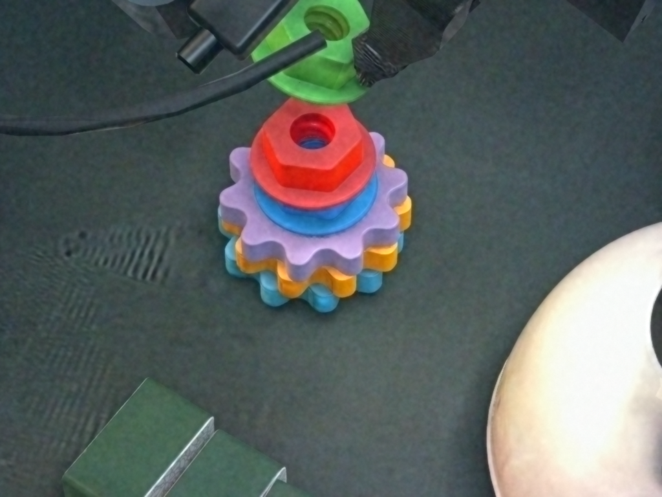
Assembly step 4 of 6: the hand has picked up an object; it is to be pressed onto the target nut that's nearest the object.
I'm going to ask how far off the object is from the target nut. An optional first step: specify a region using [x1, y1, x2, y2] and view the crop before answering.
[170, 0, 420, 250]
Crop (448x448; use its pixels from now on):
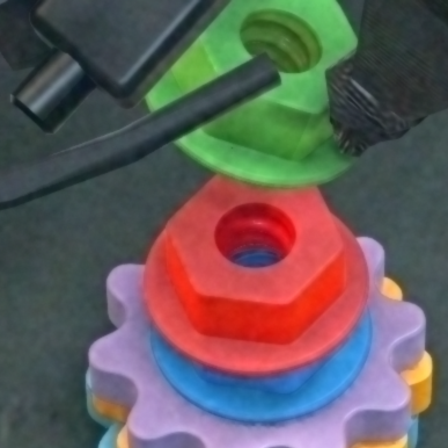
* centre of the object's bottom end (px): [254, 101]
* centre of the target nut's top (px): [255, 233]
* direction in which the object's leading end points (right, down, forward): [-0.30, 0.60, 0.74]
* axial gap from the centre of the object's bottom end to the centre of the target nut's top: 30.4 mm
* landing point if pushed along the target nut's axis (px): [254, 231]

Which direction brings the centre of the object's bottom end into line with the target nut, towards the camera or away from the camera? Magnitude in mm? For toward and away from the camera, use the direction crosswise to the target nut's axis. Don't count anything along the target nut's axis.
towards, 0.4 mm

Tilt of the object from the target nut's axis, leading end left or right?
left

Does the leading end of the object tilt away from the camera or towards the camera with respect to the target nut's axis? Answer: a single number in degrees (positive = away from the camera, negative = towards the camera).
-4
